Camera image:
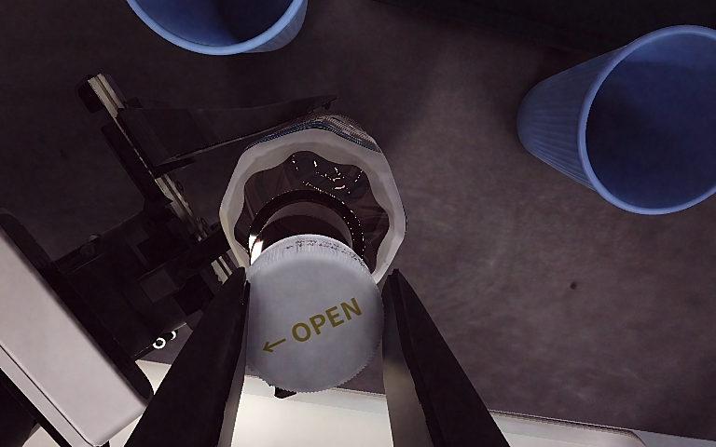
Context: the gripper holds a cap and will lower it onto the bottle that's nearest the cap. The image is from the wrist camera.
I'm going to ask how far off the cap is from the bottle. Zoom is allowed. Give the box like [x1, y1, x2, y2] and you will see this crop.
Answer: [170, 130, 450, 410]
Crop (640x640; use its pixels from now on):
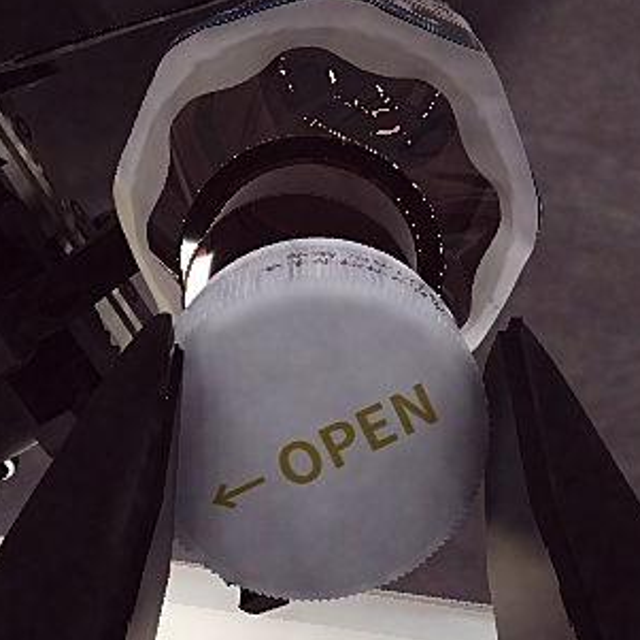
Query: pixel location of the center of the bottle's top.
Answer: (299, 307)
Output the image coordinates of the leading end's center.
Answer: (316, 383)
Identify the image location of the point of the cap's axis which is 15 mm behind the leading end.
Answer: (320, 447)
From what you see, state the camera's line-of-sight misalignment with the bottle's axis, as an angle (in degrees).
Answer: 21.6°
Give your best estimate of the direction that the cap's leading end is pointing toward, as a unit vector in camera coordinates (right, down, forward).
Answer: [-0.14, -0.19, 0.97]
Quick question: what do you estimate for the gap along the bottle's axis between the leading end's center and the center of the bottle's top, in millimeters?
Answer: 5.4 mm
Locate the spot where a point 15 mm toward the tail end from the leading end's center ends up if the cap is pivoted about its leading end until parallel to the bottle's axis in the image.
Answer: (301, 460)
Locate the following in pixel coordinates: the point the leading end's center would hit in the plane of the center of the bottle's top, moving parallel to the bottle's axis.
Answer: (320, 361)
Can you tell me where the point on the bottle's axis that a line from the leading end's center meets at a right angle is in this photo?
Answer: (294, 327)
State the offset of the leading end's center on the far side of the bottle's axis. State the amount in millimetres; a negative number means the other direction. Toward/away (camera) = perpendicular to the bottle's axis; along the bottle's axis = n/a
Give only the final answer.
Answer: 5.4
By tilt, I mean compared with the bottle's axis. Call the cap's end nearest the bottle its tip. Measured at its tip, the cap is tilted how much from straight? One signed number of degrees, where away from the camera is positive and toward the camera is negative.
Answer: +5.7°
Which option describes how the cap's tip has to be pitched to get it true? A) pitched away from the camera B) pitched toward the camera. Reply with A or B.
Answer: B
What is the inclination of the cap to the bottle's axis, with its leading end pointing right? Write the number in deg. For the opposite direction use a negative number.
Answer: -5.2
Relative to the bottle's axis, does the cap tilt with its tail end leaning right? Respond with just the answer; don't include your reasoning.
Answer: yes
